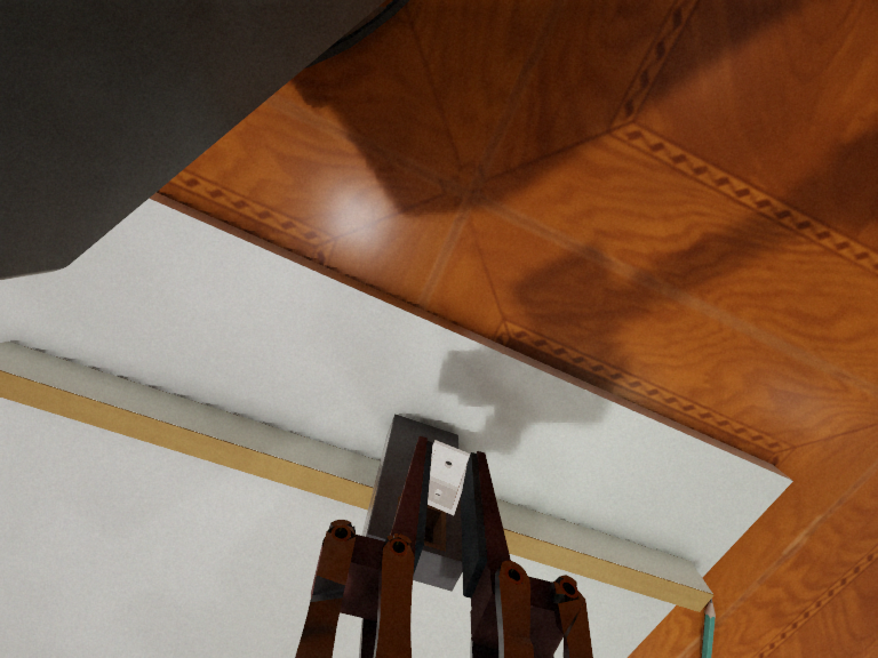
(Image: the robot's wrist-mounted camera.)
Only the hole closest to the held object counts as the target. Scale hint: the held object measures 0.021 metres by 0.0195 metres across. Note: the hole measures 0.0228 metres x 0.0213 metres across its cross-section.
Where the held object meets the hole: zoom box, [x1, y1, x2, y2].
[360, 420, 500, 560]
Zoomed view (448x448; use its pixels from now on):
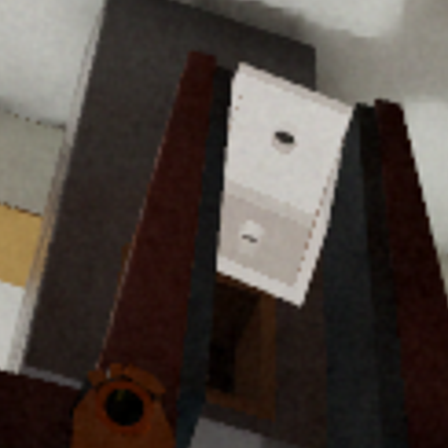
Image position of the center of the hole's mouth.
(196, 326)
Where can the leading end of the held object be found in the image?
(250, 235)
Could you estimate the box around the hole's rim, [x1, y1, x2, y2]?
[122, 256, 261, 403]
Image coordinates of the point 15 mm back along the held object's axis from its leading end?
(276, 158)
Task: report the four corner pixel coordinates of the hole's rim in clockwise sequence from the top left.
(137, 256), (261, 295), (260, 403), (122, 361)
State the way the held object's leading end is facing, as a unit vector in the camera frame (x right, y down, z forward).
[-0.27, 0.92, 0.29]
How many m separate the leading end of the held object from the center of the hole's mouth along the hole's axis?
0.021 m
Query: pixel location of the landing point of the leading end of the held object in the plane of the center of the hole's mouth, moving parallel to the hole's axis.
(205, 332)
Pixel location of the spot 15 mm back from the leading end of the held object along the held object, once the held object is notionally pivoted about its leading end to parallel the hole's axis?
(285, 162)
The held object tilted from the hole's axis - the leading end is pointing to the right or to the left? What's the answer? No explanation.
right
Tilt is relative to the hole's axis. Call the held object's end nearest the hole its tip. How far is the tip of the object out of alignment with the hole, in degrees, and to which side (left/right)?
5.2 degrees, right
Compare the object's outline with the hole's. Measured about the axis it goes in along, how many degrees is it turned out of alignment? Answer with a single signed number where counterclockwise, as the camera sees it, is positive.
-13.9 degrees
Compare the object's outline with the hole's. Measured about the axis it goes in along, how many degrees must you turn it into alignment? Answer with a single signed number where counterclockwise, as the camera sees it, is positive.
+13.9 degrees
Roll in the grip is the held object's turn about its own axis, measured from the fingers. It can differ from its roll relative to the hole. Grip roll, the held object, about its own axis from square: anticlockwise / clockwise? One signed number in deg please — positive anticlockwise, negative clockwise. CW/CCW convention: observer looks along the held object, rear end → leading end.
-12.3
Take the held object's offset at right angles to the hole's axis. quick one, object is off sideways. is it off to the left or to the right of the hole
to the right
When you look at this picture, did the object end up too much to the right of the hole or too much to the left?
right
